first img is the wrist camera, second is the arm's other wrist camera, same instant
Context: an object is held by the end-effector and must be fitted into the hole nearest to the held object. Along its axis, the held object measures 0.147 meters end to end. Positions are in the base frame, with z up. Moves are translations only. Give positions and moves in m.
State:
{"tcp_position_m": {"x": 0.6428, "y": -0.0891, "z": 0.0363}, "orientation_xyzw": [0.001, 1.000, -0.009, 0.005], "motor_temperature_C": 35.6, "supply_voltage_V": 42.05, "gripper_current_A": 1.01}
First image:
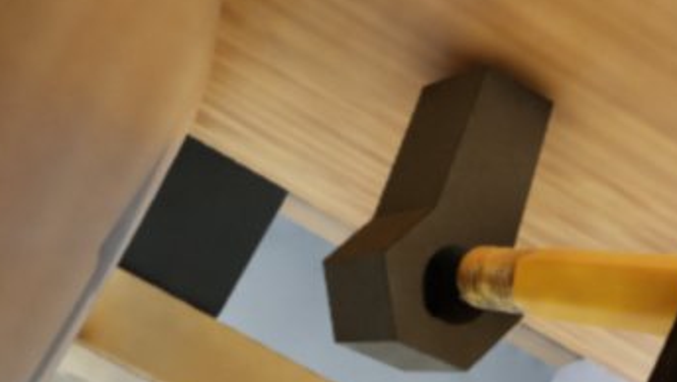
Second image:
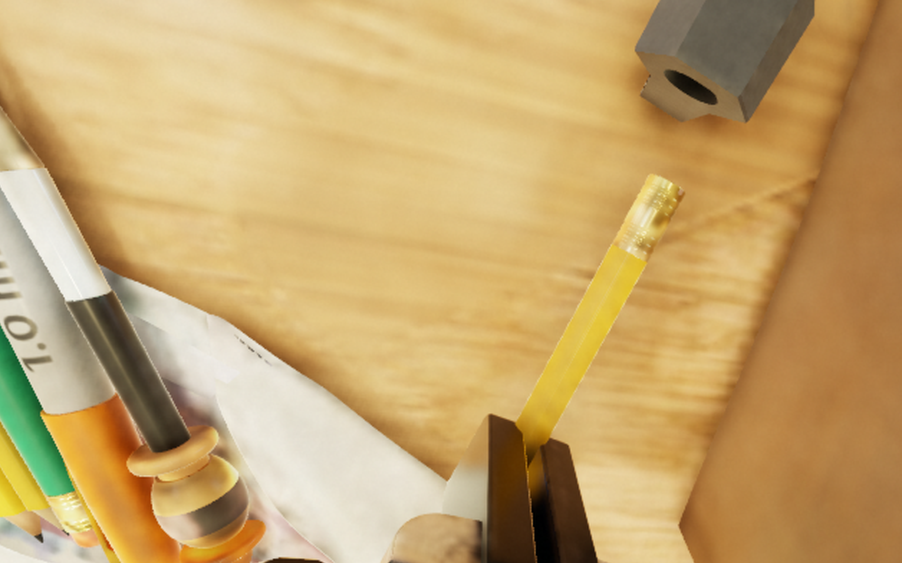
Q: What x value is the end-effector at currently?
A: 0.6428
